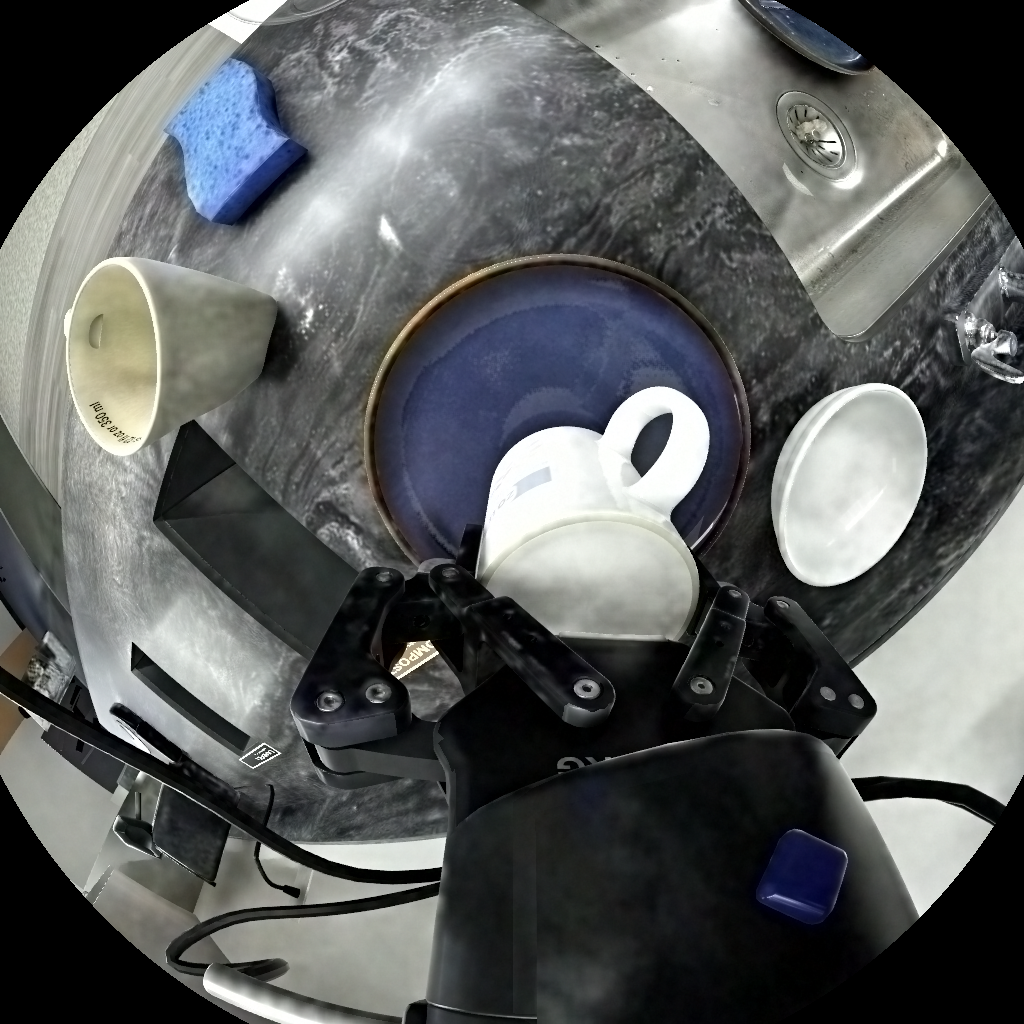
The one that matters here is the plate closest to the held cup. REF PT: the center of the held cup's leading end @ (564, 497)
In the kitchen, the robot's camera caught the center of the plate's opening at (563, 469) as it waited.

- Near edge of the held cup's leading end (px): (550, 427)
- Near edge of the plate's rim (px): (517, 265)
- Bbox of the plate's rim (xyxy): [369, 261, 745, 618]
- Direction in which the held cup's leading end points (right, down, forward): [0.02, -0.46, 0.89]
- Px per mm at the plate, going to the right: 1.9
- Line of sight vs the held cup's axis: 26.0°
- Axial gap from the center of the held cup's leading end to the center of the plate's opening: 1.0 mm
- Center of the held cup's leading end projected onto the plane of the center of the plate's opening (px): (564, 496)

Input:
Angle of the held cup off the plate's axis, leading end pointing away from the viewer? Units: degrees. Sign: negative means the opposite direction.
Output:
+0.2

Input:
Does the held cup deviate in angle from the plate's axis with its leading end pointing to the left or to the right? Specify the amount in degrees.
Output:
Left, 1.1°

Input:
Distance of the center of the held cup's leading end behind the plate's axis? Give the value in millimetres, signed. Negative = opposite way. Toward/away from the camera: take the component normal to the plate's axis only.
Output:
+16.2
